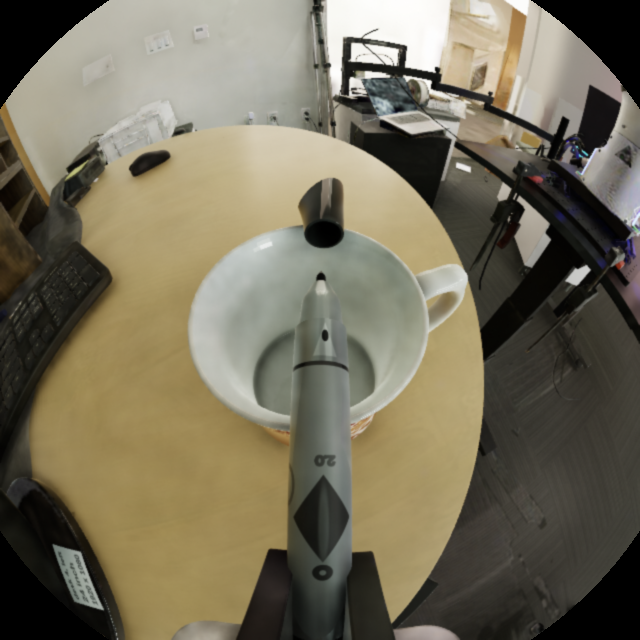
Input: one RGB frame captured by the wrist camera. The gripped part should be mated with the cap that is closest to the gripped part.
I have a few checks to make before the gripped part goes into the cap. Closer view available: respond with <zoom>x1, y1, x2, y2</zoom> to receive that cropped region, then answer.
<zoom>230, 210, 390, 370</zoom>
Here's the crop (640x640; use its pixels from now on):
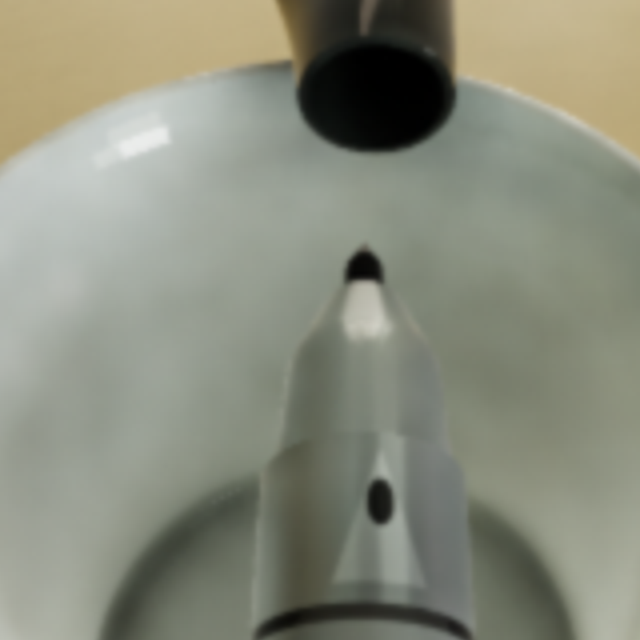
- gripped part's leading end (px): (364, 242)
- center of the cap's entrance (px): (376, 98)
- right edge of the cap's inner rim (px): (445, 100)
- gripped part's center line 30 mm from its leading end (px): (363, 559)
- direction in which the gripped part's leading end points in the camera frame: [0.01, -0.85, 0.53]
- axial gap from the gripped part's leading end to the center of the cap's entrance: 22.1 mm
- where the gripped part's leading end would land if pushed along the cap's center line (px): (369, 80)
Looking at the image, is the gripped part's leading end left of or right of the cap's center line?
left
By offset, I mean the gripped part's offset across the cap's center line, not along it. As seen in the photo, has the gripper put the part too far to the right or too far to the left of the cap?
It has put it too far to the left.
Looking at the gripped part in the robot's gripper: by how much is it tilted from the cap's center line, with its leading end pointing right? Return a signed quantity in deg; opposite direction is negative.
-1
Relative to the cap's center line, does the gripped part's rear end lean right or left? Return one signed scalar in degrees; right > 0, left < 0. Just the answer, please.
1
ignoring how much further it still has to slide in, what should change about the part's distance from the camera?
make it farther
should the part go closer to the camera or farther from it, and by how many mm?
farther from the camera, 2.3 mm
